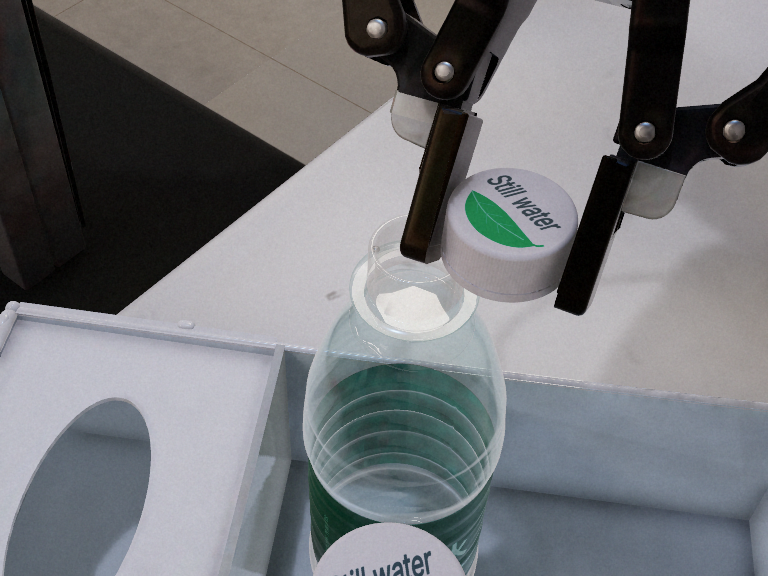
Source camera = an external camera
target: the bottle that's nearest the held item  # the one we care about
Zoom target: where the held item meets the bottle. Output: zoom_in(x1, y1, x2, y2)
zoom_in(280, 0, 700, 420)
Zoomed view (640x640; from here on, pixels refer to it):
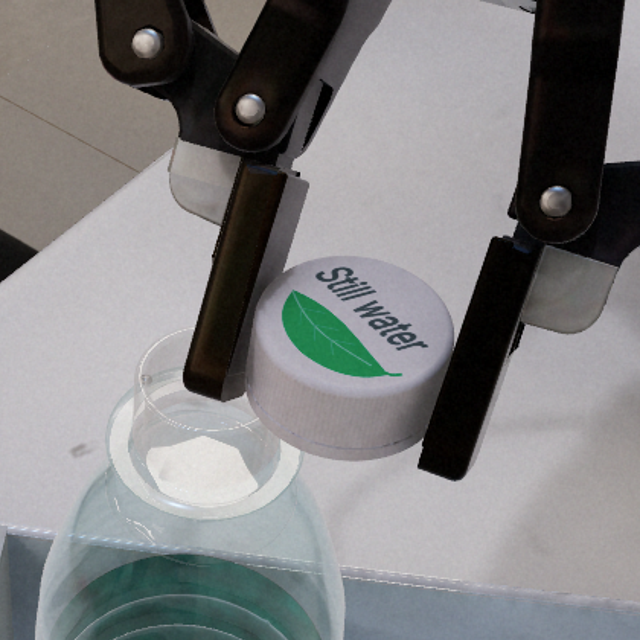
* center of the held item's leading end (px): (343, 386)
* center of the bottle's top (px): (210, 377)
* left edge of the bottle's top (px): (134, 367)
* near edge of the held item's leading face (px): (337, 461)
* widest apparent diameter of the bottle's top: 153 px
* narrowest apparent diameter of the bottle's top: 111 px
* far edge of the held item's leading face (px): (350, 317)
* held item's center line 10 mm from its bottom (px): (351, 344)
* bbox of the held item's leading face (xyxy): [244, 316, 443, 462]
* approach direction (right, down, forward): [-0.03, 0.65, 0.76]
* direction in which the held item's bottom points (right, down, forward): [-0.03, 0.66, 0.75]
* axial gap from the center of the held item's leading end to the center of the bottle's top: 3 mm
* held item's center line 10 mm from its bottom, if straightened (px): (351, 344)
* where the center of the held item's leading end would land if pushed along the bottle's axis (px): (342, 397)

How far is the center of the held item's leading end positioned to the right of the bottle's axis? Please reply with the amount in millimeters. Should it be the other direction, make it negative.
22

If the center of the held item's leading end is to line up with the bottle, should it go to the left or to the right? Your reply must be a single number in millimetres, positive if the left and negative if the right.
22
